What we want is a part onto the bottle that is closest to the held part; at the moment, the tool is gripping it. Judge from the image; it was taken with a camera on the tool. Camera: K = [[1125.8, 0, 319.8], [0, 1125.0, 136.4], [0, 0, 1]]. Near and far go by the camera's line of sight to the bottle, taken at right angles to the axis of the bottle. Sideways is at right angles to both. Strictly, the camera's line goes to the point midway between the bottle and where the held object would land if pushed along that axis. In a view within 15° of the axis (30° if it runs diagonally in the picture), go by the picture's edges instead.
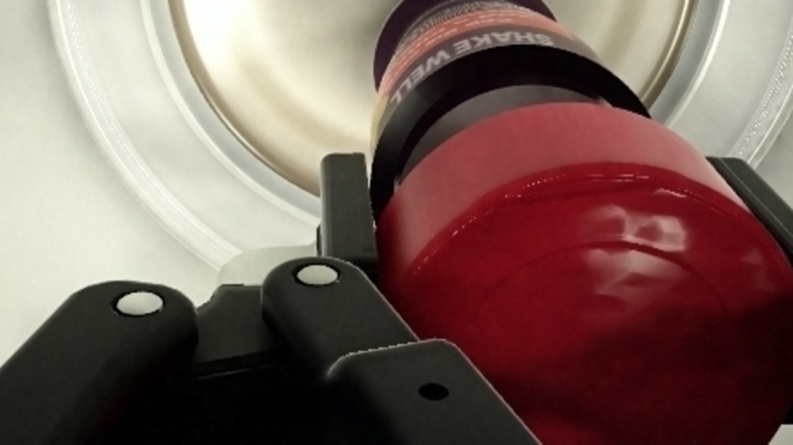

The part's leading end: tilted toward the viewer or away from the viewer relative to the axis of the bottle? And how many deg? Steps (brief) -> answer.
If it were straight, the part would be seen about 25° from end-on
It's seen about 30° from end-on
Its rear end leans 30 - 25 = 5° away from the viewer, so its leading end points toward the viewer
So: 5° toward

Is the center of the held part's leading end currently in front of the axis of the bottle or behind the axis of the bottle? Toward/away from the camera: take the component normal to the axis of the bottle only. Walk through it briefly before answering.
Leading end at (553,279), bottle at (526,211)
Gap along the axis ≈ 34.1 mm
Pushed straight on, it lands at (520,194)
Its miss has a component of 17.8 px toward the viewer
Scale that way ≈ 5.85 px/mm
Offset = 17.8 / 5.85 = 3.0 mm
So: in front

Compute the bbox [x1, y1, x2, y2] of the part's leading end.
[365, 101, 742, 438]

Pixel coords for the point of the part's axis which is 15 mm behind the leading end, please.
(579,338)

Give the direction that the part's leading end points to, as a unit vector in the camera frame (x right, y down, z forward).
[-0.01, -0.35, 0.94]

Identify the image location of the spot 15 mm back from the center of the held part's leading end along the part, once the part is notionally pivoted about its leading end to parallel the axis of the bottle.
(573,330)
